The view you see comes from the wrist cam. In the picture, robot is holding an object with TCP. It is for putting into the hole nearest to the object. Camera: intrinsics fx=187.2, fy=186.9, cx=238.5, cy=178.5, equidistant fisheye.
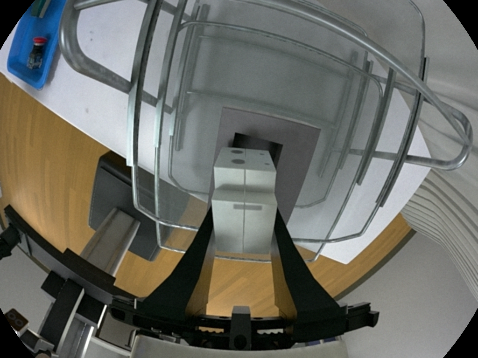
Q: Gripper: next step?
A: Swing the object's rear end 5 deg right and 3 deg towards the camera, pivoting on its leading end. Roll it 11 deg clockwise, as seen from its rear end. Shift the object 5.0 mm right and 1.9 mm towards the camera. Then guide it straight in.
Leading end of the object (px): [244, 189]
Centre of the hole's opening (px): [249, 181]
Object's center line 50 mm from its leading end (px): [243, 236]
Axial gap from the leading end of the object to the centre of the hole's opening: 6.7 mm
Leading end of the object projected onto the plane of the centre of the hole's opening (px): [243, 184]
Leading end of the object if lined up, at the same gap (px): [250, 185]
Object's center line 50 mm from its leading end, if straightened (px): [250, 232]
